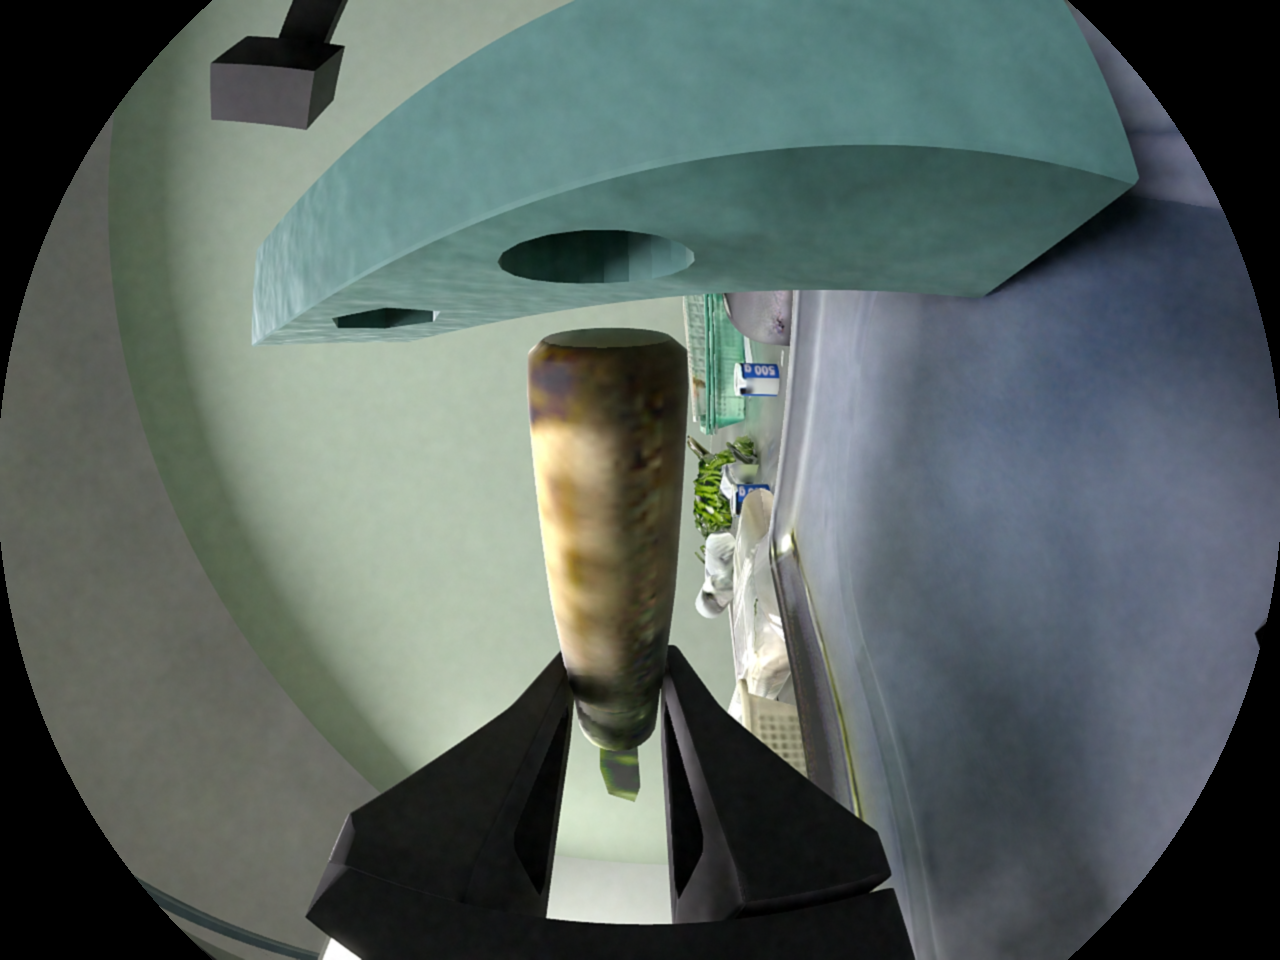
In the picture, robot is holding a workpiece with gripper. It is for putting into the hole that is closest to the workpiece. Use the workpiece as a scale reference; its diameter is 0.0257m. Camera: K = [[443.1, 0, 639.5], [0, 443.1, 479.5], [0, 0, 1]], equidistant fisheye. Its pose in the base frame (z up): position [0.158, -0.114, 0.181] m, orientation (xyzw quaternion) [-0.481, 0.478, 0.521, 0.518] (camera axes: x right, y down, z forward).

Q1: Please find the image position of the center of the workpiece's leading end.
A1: [607, 336]
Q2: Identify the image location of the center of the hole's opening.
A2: [596, 262]
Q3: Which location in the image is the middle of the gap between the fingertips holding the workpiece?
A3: [618, 663]
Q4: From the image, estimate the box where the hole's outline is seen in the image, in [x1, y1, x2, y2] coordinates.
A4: [499, 229, 694, 283]
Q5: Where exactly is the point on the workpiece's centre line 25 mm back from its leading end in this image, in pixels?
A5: [609, 479]
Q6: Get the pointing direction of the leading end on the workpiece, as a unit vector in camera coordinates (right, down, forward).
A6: [0.01, -0.89, -0.46]
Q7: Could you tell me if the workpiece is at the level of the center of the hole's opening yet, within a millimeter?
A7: No
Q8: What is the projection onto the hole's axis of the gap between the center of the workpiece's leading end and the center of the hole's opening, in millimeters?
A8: 12.9 mm
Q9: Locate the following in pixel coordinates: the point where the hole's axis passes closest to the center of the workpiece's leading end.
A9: [597, 338]
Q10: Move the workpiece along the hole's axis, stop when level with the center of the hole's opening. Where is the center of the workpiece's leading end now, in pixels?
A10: [606, 257]
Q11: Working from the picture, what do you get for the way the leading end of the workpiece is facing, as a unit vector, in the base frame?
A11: [0.89, -0.45, -0.05]
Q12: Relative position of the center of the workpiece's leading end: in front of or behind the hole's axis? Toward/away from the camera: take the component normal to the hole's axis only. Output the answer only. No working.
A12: In front
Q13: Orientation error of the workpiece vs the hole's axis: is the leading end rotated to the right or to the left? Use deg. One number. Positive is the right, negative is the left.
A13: 0
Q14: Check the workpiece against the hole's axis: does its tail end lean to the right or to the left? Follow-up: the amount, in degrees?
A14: 0 degrees
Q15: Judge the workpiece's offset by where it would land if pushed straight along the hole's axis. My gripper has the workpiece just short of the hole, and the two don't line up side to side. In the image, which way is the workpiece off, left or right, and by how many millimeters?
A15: Right, 1.7 mm
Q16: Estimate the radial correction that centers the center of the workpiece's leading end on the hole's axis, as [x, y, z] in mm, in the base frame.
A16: [0.5, 2.3, 2.1]
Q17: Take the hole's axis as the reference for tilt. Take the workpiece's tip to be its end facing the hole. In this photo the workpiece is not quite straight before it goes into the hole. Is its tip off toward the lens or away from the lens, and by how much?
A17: Toward the lens, 15°
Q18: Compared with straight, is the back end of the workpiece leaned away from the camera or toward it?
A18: Away from the camera
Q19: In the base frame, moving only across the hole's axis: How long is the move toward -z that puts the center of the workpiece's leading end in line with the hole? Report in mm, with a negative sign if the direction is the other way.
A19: -2.1
